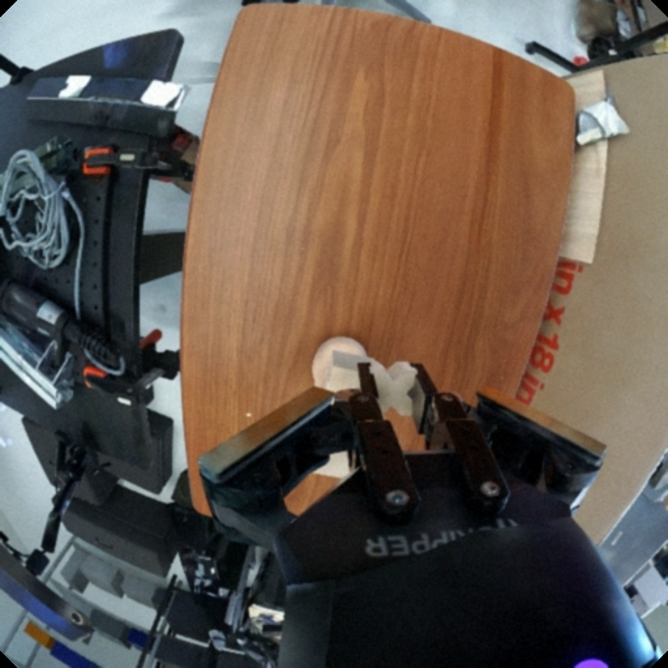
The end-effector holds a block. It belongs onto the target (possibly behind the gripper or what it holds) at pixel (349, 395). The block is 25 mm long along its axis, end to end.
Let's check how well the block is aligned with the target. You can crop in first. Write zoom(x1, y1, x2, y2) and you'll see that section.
zoom(280, 280, 490, 490)
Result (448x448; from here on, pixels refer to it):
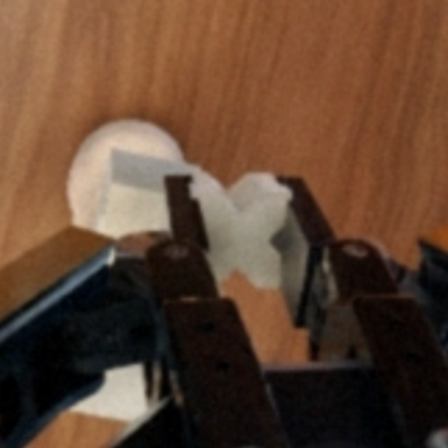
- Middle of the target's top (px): (147,246)
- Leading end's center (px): (223,215)
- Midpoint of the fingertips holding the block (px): (229,210)
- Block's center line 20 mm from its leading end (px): (236,235)
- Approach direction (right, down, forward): [0.02, -0.31, 0.95]
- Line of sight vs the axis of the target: 29 degrees
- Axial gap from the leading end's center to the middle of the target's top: 11.1 mm
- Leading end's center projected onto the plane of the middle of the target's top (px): (218,198)
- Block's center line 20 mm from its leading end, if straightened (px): (234,252)
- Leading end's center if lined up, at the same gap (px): (148,265)

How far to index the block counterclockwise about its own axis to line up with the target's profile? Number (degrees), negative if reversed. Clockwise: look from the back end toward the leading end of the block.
-11

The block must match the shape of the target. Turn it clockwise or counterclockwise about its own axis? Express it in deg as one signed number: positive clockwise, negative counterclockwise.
11

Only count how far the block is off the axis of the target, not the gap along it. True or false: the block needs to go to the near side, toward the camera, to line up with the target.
False

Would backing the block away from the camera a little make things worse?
No

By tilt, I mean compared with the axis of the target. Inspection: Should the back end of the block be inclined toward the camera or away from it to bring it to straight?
The back end should be inclined 13° away from the camera.

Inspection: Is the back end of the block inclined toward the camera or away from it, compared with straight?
The back end is inclined 13° toward the camera.
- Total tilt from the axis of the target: 13 degrees
